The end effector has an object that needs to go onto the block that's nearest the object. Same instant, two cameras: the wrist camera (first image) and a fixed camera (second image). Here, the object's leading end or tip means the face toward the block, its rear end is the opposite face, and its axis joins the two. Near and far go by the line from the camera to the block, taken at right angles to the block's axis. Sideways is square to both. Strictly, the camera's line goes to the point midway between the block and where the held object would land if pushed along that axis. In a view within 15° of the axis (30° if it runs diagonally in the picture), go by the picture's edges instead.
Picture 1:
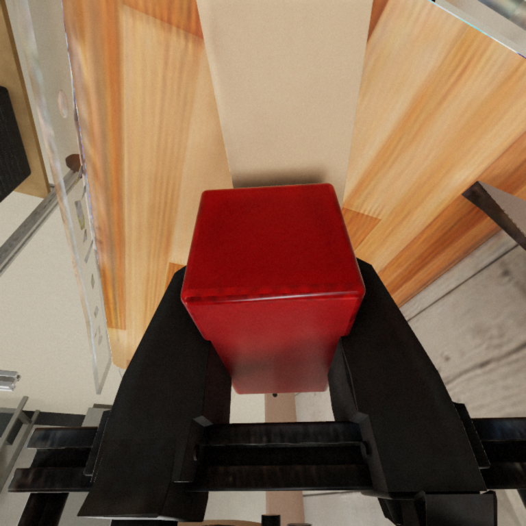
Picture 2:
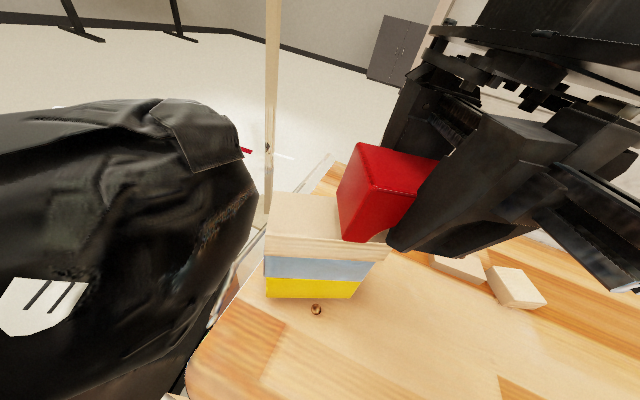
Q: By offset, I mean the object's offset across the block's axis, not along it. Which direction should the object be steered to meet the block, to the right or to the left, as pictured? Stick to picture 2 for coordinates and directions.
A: It should be steered to the left.

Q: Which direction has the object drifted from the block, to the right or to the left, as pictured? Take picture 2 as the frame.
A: It has drifted to the right.

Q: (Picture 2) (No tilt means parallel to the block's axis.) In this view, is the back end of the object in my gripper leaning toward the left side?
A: No
